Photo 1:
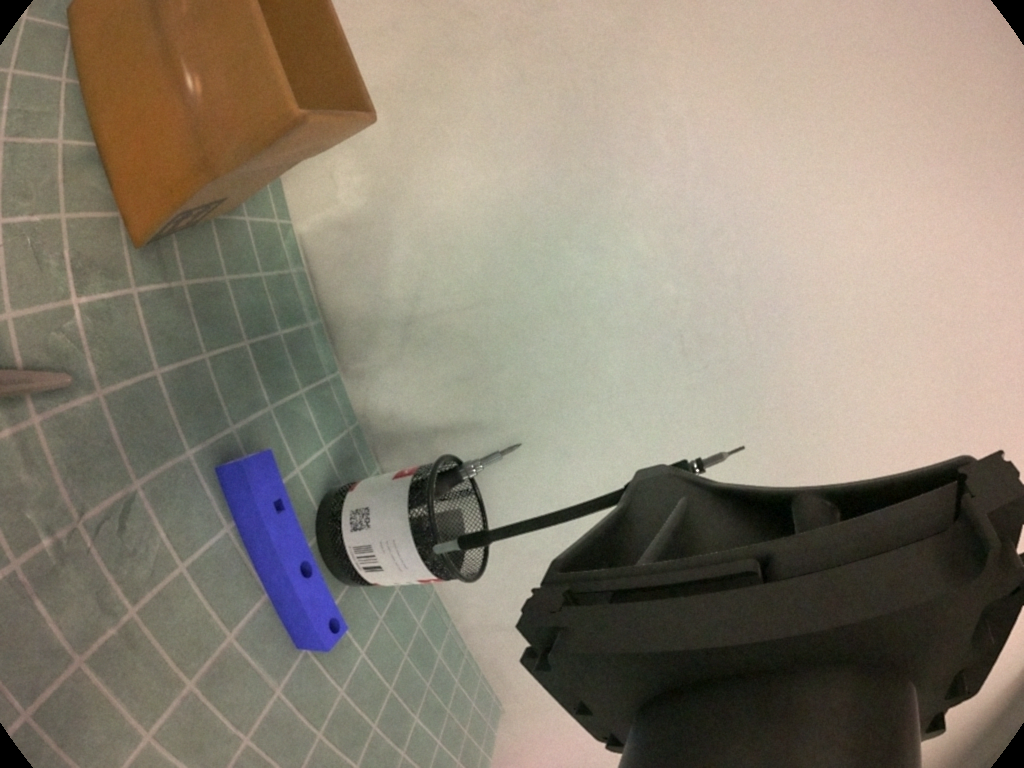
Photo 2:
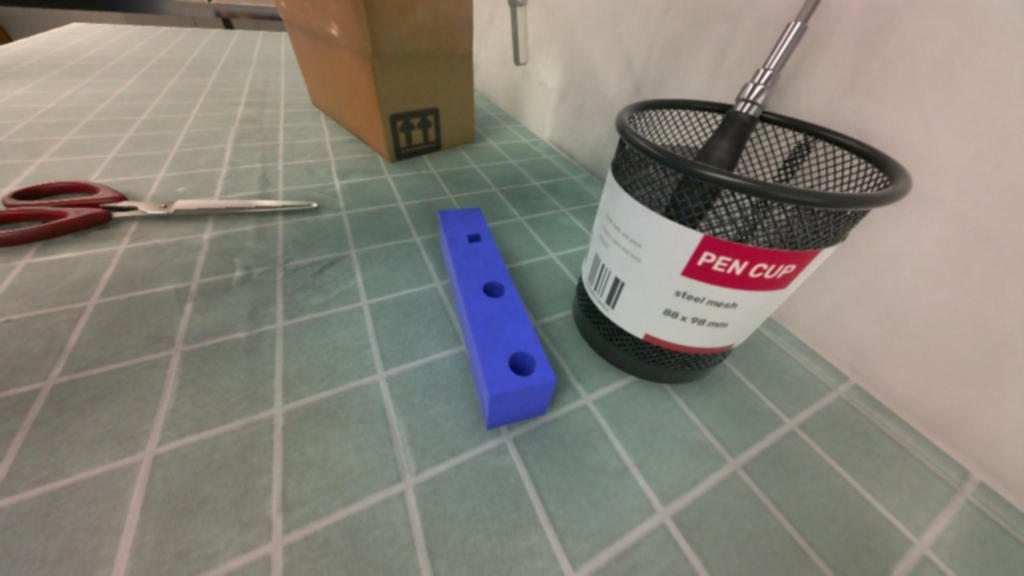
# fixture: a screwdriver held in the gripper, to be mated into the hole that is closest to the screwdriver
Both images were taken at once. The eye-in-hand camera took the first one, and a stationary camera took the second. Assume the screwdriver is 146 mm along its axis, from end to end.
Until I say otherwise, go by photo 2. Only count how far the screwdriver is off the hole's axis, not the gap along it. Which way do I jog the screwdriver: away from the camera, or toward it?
toward
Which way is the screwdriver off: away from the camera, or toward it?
away
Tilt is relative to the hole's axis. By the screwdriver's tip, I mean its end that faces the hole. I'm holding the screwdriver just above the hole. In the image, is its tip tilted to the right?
Yes
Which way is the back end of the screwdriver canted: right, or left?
It's canted left.
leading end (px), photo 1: (435, 549)
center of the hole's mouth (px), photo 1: (306, 569)
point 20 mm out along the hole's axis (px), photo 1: (331, 568)
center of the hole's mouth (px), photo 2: (494, 289)
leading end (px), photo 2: (521, 65)
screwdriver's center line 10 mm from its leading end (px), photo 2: (519, 19)
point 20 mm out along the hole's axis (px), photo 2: (496, 254)
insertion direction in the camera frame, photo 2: [-0.09, 0.72, 0.69]
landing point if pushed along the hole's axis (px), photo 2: (501, 284)
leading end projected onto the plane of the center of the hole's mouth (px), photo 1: (308, 562)
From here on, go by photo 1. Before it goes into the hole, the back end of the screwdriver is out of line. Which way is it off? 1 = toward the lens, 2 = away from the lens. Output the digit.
1
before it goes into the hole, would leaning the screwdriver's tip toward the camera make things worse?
no
